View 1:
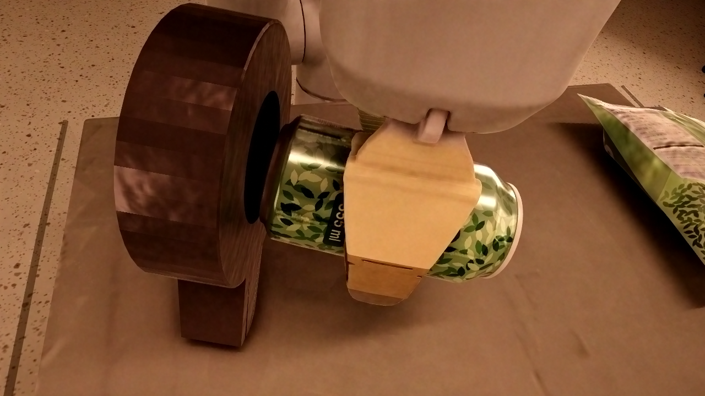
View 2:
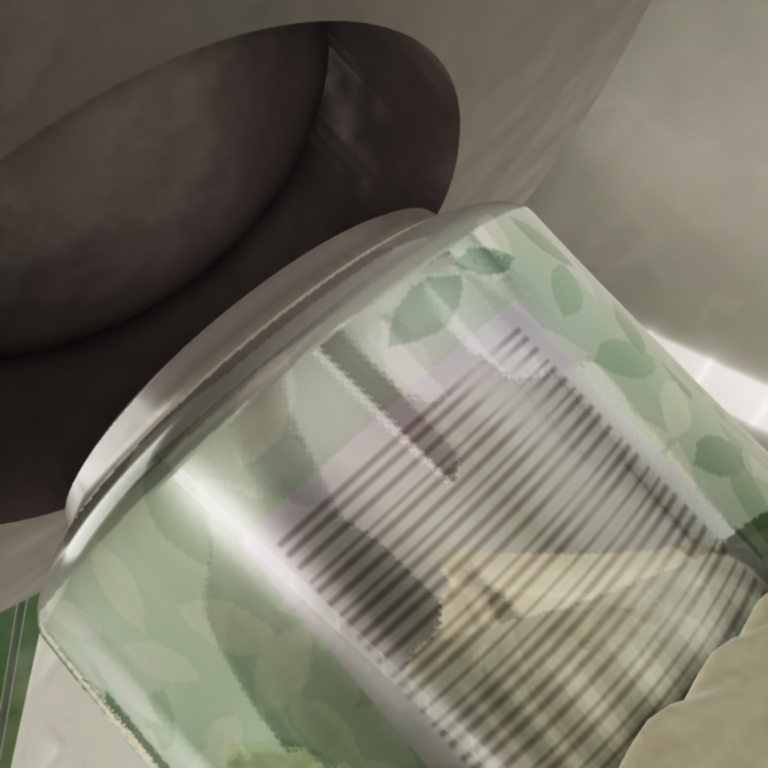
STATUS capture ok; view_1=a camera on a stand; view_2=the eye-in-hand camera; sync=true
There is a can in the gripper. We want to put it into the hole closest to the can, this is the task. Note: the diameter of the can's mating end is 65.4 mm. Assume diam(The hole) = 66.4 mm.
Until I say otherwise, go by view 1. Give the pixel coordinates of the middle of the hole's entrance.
[264, 158]
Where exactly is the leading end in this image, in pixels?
[272, 172]
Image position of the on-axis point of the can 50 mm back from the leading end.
[367, 197]
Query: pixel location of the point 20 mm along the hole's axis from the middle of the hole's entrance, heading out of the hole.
[303, 166]
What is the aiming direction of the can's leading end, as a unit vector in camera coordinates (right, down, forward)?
[-0.96, -0.25, -0.11]
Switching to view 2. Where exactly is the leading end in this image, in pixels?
[269, 371]
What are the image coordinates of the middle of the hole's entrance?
[224, 324]
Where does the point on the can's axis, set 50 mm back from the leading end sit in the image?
[569, 710]
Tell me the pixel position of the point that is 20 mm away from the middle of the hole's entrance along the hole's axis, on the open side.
[340, 470]
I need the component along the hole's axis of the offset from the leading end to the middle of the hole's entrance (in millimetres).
5.0 mm
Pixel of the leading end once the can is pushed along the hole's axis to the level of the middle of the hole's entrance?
[244, 339]
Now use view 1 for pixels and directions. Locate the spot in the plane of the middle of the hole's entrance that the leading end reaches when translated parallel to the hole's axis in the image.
[263, 171]
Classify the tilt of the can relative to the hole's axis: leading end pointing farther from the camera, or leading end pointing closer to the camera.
Closer
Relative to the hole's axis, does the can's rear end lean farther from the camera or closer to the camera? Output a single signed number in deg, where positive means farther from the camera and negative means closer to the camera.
4
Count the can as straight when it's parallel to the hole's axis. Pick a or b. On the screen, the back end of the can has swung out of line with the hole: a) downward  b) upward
a
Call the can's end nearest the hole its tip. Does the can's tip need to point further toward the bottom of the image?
Yes
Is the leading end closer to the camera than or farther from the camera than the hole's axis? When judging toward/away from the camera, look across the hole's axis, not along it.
Farther
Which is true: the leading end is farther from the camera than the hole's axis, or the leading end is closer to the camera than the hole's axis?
Farther
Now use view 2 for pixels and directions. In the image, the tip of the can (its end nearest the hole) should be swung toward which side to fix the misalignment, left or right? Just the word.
right
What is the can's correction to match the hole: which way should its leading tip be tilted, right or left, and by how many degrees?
Right, 3 degrees
